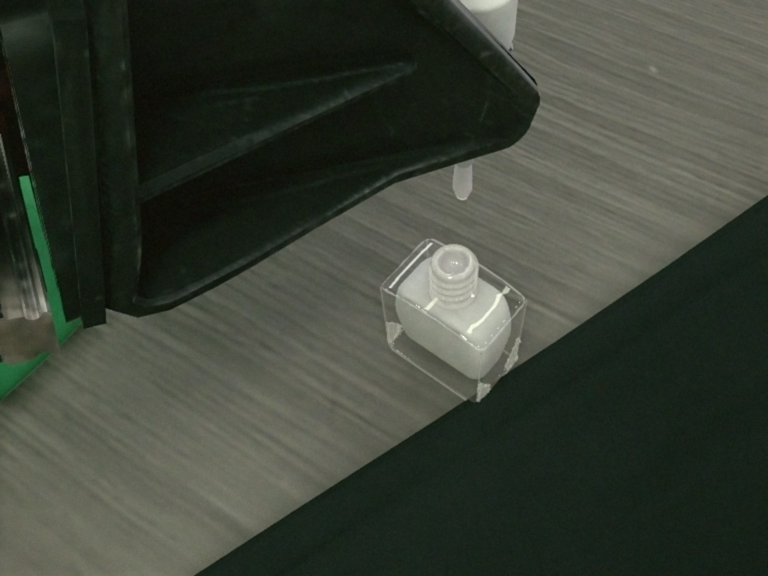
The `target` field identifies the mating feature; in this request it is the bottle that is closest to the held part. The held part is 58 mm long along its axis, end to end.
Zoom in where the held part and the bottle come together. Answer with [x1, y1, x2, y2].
[390, 170, 560, 340]
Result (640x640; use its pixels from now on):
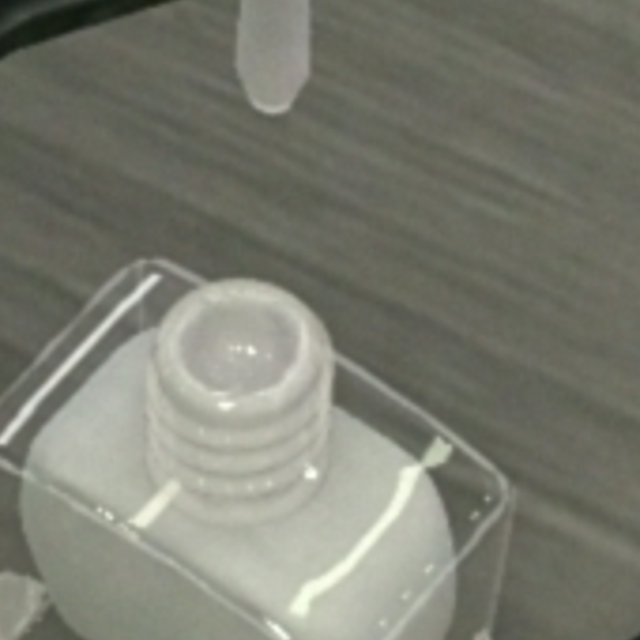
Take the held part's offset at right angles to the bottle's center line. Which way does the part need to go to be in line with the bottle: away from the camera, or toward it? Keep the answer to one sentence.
It needs to go toward the camera.
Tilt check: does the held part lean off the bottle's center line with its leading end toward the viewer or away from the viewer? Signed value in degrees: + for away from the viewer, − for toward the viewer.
0.5
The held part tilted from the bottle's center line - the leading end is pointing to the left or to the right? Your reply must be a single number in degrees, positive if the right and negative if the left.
-0.6
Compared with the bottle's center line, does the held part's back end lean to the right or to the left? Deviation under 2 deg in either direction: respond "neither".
neither
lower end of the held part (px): (270, 99)
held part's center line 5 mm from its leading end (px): (273, 44)
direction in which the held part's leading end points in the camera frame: [0.04, 0.55, 0.84]
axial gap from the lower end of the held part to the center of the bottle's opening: 18.3 mm
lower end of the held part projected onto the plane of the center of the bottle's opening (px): (265, 285)
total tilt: 0.8 deg
